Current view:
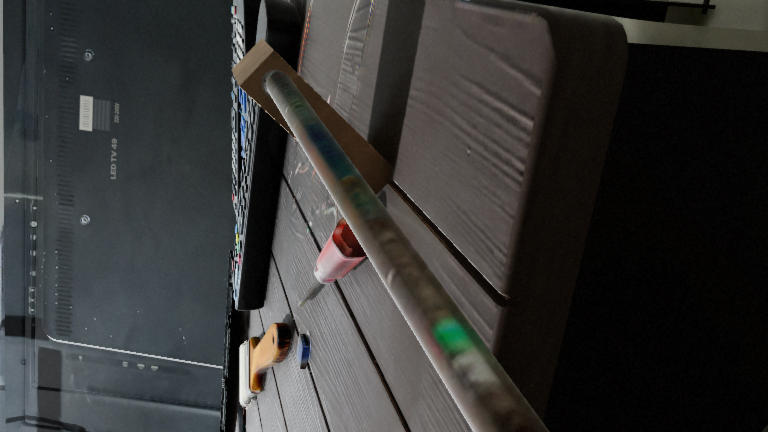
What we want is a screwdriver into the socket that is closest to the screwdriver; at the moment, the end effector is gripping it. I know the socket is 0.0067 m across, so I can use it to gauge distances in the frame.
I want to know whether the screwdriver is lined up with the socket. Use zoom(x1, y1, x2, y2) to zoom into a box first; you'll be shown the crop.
zoom(200, 0, 330, 130)
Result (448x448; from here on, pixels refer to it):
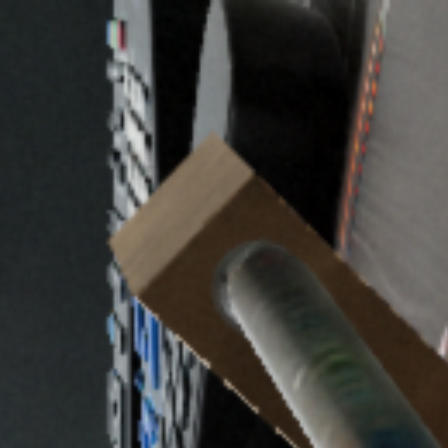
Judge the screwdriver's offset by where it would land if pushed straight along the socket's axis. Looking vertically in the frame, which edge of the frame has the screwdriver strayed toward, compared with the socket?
The top edge
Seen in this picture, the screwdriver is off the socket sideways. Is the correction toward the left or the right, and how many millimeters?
Toward the right, 4.6 mm
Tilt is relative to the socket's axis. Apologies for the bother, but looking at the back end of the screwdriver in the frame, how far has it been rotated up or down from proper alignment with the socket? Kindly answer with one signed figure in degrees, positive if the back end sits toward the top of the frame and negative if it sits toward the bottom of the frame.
-7°
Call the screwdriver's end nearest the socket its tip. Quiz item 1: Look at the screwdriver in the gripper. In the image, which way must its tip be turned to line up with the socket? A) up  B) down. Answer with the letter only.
B
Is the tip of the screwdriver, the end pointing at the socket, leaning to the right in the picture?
No
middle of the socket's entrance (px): [260, 289]
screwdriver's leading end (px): [246, 253]
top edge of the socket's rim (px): [258, 247]
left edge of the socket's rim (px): [218, 290]
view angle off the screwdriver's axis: 17 deg
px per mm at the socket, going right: 12.4
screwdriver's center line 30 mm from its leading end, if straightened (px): [306, 331]
